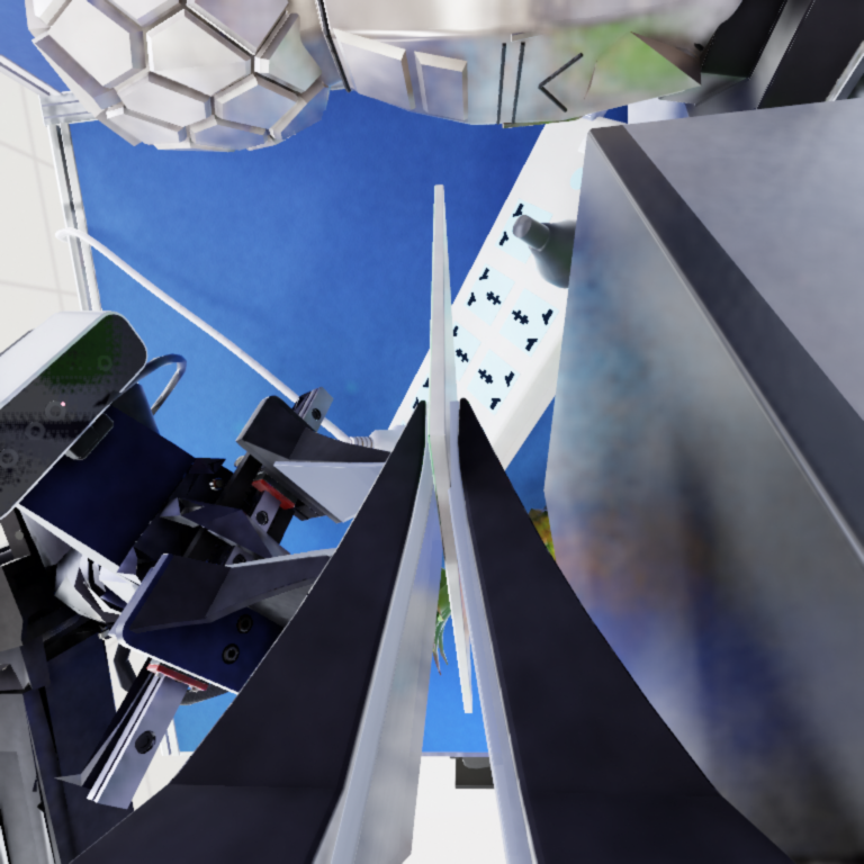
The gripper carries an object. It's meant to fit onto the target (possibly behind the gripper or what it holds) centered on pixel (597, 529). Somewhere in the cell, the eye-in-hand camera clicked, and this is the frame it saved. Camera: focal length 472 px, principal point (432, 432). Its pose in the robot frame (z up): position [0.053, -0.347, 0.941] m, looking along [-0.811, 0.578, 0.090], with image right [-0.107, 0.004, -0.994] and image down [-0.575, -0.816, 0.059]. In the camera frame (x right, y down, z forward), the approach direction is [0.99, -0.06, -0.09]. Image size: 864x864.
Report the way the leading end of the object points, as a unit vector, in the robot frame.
[-0.02, 0.01, -1.00]
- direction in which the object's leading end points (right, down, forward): [1.00, -0.05, -0.07]

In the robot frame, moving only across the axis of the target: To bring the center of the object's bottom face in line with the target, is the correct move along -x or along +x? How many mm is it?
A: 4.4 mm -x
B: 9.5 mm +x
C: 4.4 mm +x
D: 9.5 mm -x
A
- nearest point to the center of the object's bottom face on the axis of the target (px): (462, 535)
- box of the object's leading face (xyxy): [443, 184, 472, 713]

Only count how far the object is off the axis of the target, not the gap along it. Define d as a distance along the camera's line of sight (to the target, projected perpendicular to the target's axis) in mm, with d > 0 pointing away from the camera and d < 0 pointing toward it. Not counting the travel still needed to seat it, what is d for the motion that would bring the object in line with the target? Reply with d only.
-5.2

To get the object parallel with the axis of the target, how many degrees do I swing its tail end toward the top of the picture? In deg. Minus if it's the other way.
0

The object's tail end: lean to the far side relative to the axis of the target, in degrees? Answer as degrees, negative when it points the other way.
-1

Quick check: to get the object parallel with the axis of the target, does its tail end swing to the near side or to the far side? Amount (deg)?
1° to the far side

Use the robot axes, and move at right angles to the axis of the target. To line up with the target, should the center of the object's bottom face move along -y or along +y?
-y
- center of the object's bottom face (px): (458, 464)

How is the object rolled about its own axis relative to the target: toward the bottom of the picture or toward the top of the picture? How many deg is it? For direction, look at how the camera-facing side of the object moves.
3° up
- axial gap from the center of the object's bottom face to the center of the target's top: 35.8 mm
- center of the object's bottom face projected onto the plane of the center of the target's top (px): (586, 457)
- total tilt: 1°
